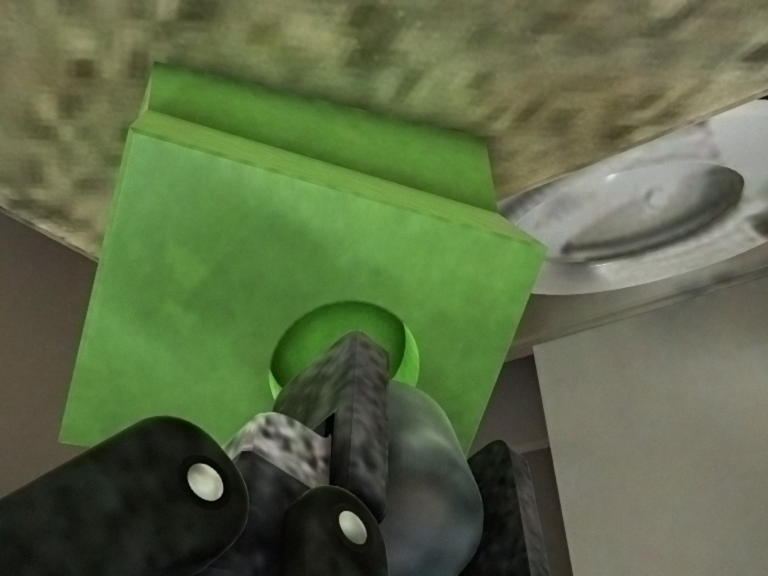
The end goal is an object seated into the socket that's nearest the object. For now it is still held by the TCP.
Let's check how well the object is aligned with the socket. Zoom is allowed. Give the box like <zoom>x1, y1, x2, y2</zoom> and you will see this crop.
<zoom>200, 220, 540, 560</zoom>
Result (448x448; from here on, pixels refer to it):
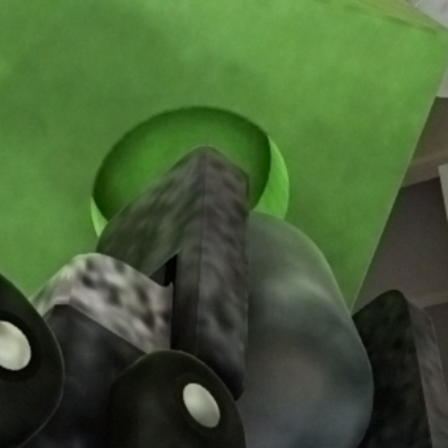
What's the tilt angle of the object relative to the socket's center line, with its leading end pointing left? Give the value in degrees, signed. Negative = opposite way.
-4
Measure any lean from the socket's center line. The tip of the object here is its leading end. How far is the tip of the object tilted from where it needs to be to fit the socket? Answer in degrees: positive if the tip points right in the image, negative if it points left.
+4°
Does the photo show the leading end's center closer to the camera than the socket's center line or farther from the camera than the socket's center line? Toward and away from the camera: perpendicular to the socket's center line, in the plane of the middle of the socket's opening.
Farther
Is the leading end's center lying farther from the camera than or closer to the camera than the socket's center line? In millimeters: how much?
2.9 mm farther
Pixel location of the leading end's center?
(225, 310)
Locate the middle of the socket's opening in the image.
(192, 199)
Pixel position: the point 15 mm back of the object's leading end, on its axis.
(240, 378)
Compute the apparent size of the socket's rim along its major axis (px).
201
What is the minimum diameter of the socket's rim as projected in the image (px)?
178
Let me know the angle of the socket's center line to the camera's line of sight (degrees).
27
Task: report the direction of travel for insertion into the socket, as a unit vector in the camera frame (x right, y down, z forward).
[-0.19, -0.32, 0.93]
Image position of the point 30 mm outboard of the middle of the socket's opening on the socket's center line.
(224, 294)
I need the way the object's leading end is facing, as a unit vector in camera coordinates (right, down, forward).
[-0.13, -0.34, 0.93]
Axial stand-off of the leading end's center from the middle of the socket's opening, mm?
29.3 mm
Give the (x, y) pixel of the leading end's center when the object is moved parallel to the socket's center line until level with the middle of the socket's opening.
(193, 215)
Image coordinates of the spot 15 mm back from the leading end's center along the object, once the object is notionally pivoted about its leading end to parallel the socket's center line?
(247, 376)
